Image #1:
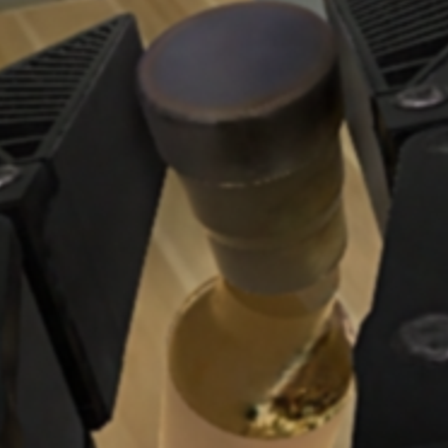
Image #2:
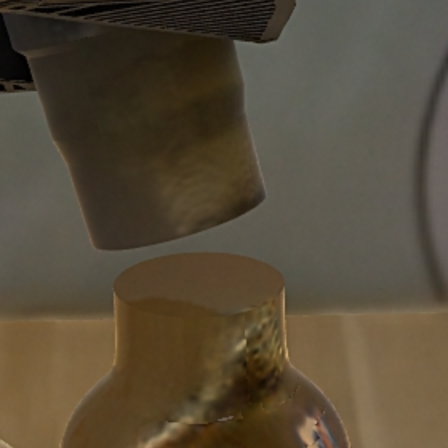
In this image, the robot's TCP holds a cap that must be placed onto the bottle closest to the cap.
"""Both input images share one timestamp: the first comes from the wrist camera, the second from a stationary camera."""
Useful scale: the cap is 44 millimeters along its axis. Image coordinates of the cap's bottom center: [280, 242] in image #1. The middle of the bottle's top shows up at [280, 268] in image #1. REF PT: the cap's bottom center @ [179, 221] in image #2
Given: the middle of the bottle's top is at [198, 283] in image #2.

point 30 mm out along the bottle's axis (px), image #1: [303, 162]
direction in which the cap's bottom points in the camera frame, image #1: [0.18, 0.72, 0.67]
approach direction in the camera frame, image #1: [-0.14, 0.71, 0.69]
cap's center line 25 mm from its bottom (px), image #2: [130, 57]
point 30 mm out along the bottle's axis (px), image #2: [192, 89]
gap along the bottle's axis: 10.3 mm
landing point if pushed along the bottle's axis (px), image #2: [182, 286]
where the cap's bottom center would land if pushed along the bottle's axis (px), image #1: [273, 276]
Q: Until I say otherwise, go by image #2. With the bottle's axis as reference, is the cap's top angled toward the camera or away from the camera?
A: away
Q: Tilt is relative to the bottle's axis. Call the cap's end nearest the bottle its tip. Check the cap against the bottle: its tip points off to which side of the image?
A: Right
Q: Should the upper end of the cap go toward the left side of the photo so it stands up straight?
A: No
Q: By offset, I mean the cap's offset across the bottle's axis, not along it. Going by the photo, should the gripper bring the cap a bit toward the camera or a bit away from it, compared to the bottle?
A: A bit away from the camera, 1.0 mm.
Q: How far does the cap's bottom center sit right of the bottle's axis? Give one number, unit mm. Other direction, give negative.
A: -2.4
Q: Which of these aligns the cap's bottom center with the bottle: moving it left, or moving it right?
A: right
